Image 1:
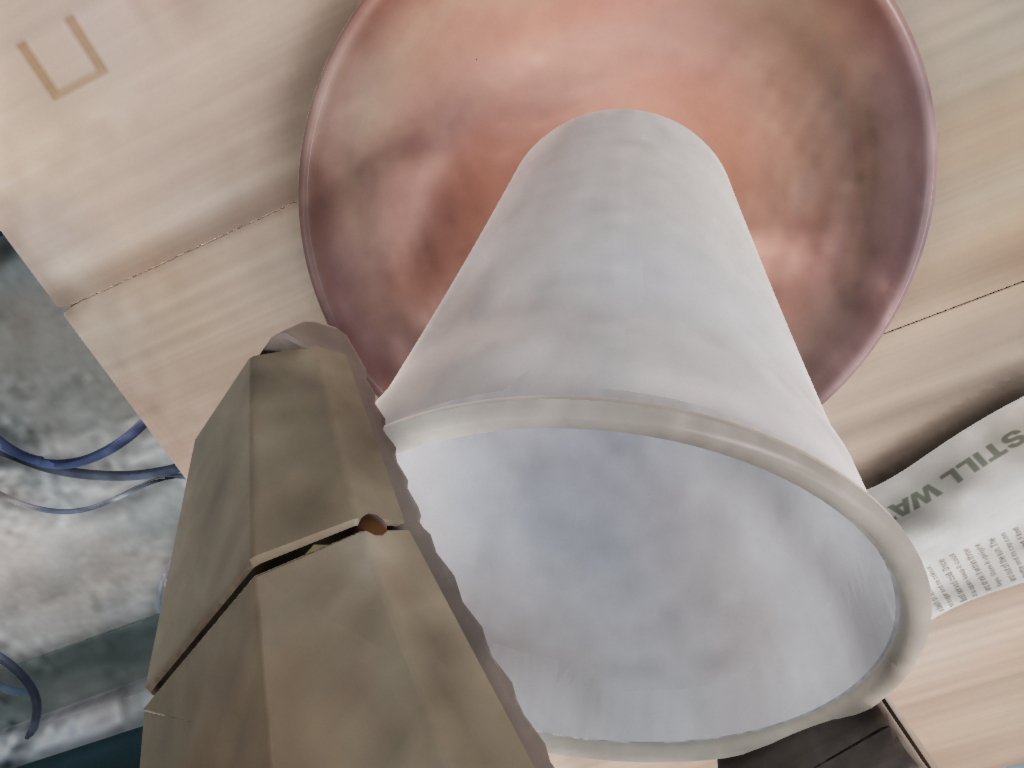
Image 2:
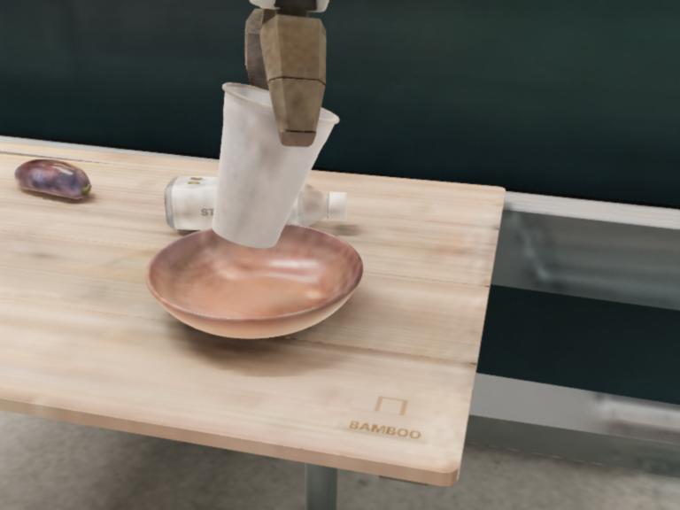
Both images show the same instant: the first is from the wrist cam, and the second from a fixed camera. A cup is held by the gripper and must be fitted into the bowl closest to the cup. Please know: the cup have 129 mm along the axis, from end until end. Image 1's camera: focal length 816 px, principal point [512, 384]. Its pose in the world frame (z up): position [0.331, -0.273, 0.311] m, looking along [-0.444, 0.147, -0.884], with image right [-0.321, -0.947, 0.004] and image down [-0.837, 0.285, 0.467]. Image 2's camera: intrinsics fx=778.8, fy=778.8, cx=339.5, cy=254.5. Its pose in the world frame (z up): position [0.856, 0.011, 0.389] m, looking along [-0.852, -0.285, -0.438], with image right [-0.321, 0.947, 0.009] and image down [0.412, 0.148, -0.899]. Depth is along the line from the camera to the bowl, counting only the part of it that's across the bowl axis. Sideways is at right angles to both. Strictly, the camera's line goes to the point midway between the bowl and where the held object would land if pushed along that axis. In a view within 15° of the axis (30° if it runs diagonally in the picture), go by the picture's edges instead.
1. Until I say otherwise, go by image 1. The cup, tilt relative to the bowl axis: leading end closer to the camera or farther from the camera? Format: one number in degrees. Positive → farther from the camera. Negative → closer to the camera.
-12.0
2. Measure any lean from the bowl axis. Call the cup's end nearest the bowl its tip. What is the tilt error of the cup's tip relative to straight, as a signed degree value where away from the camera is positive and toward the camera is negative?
-12.0°
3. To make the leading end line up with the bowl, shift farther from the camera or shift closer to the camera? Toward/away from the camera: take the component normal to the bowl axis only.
farther
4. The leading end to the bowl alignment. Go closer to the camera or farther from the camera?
farther
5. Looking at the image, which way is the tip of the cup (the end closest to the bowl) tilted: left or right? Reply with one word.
right
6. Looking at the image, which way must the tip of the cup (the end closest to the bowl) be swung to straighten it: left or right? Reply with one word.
left
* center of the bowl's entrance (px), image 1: [615, 232]
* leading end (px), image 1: [618, 211]
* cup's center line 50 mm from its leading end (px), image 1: [609, 327]
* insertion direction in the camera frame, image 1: [0.00, -0.47, 0.88]
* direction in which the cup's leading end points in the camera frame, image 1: [0.14, -0.69, 0.71]
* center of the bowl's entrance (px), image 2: [255, 264]
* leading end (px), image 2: [244, 235]
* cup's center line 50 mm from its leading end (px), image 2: [258, 184]
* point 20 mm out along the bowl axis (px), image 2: [254, 245]
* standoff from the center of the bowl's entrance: 3.88 cm
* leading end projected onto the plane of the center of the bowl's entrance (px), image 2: [246, 272]
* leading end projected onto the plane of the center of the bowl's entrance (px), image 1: [603, 177]
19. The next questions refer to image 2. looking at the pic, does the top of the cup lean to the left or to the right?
right
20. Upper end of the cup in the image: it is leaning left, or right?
right
